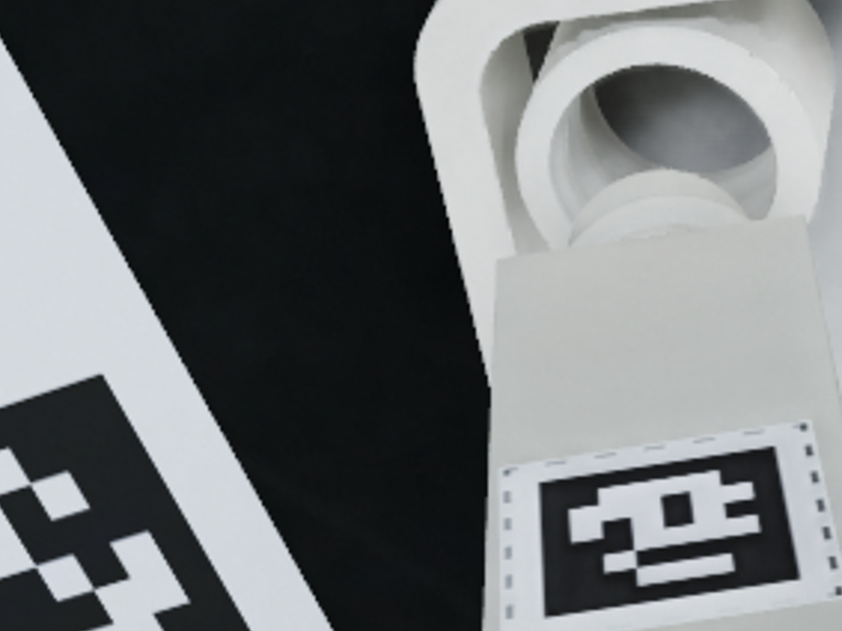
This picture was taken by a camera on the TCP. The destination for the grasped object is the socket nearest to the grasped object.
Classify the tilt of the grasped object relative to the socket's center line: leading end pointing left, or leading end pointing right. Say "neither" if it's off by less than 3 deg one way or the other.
Left

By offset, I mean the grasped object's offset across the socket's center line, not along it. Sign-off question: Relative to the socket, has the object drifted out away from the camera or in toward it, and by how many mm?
Out away from the camera, 7 mm

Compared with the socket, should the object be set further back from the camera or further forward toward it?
Further forward

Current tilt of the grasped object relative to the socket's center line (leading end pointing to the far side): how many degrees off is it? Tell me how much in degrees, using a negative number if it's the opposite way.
3
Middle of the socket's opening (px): [662, 169]
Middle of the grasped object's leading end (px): [661, 251]
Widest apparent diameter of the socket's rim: 228 px
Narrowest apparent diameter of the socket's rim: 202 px
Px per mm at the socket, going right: 9.4
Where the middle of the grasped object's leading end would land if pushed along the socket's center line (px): [665, 233]
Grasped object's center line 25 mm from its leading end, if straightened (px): [631, 368]
